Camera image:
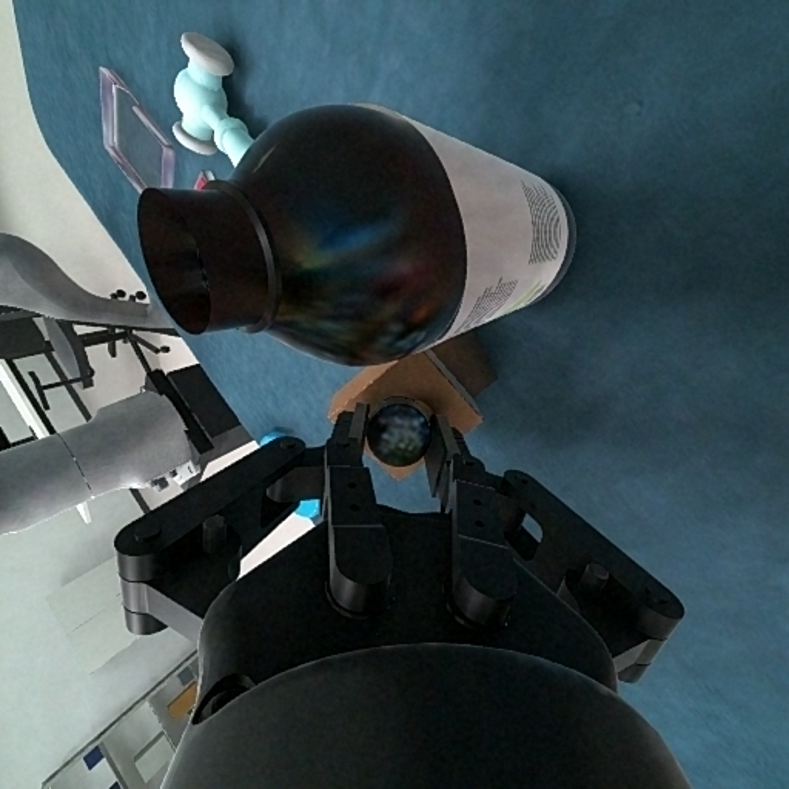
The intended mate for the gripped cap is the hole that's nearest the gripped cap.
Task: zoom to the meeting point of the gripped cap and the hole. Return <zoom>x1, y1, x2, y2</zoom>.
<zoom>310, 350, 470, 510</zoom>
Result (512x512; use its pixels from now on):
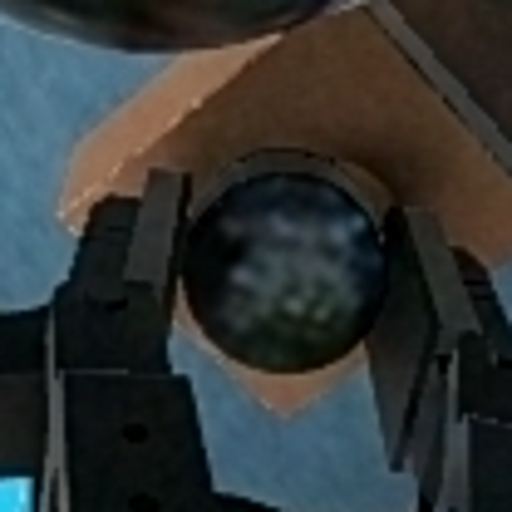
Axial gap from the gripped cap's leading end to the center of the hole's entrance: 5.5 mm
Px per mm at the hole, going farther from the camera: 5.3
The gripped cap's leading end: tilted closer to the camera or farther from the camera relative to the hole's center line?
Farther
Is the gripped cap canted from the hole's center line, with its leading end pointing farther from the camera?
Yes
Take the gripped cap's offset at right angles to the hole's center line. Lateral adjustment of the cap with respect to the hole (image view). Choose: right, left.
Right
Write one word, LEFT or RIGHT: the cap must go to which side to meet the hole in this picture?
RIGHT
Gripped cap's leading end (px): [280, 241]
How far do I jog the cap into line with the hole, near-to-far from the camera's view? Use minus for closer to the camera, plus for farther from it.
+5.6 mm
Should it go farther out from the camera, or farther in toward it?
Farther out from the camera, 5.6 mm.
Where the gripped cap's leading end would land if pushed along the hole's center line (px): [279, 223]
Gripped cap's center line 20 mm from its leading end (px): [285, 282]
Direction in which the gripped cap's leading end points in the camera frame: [-0.03, -0.19, 0.98]
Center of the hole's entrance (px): [304, 250]
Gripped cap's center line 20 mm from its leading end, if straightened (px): [288, 316]
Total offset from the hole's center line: 6.6 mm
